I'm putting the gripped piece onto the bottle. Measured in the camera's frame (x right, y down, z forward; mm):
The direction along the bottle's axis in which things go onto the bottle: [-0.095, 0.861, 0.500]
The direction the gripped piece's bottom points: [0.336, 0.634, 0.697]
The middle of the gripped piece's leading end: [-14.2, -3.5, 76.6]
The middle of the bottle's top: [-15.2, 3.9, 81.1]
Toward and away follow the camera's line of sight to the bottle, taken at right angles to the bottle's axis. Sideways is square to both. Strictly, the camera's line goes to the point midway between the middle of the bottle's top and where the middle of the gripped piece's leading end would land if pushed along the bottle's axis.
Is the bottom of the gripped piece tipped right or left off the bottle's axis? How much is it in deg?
27.3° right

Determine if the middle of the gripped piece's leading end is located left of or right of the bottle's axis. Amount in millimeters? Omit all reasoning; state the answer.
0 mm

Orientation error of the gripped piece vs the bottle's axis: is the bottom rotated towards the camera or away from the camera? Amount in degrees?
14.0° away
